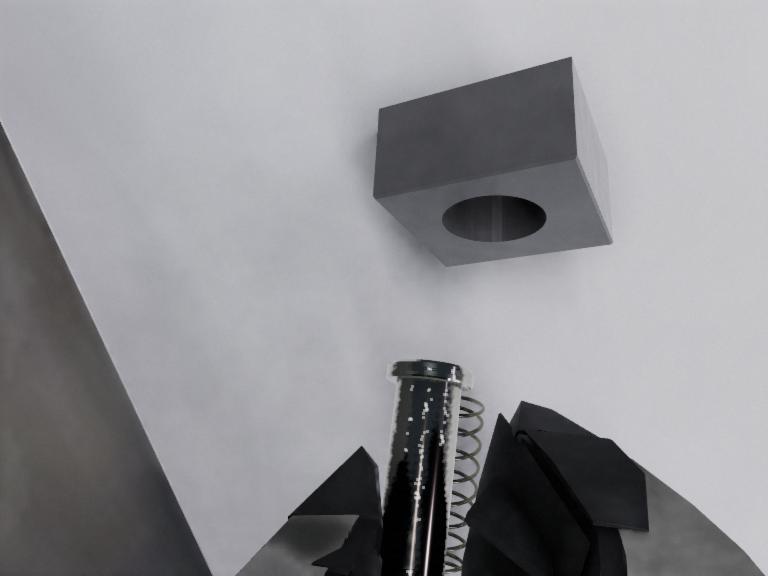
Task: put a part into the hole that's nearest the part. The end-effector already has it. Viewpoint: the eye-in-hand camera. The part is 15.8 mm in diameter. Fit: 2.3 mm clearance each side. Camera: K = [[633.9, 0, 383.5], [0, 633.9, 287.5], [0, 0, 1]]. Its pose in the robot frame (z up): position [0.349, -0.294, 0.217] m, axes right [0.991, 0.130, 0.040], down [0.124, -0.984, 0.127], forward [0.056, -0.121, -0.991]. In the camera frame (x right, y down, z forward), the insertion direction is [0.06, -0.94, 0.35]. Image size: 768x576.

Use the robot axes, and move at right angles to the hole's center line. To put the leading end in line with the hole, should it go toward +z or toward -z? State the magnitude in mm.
+z, 1.3 mm
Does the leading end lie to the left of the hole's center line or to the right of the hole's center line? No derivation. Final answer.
Left
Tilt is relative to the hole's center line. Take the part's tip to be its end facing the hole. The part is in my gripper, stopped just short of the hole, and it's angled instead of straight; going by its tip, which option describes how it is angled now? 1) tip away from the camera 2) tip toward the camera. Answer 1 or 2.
2
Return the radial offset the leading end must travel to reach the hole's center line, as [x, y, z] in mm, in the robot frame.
[11.3, 1.2, 1.3]
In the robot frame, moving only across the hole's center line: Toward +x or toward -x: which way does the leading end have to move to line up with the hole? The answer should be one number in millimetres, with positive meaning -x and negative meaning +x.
-11.3
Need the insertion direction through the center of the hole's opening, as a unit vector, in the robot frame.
[-0.04, 0.89, -0.46]
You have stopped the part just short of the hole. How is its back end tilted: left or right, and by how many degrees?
Left, 4°
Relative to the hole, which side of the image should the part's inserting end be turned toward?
Left
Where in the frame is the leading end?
(430,367)
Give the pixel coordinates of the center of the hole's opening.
(493,220)
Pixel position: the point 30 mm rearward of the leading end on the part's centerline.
(412,541)
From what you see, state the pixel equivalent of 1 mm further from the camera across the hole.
2.3
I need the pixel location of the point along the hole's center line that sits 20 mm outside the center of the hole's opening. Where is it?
(493,315)
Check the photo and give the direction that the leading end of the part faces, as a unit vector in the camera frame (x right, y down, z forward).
[0.13, -0.95, 0.29]
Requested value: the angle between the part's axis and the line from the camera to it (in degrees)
80°
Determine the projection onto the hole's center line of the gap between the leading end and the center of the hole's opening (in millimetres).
30.5 mm
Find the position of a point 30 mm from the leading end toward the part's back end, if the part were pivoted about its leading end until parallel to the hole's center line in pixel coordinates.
(425,543)
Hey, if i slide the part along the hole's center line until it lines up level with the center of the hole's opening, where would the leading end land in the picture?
(435,218)
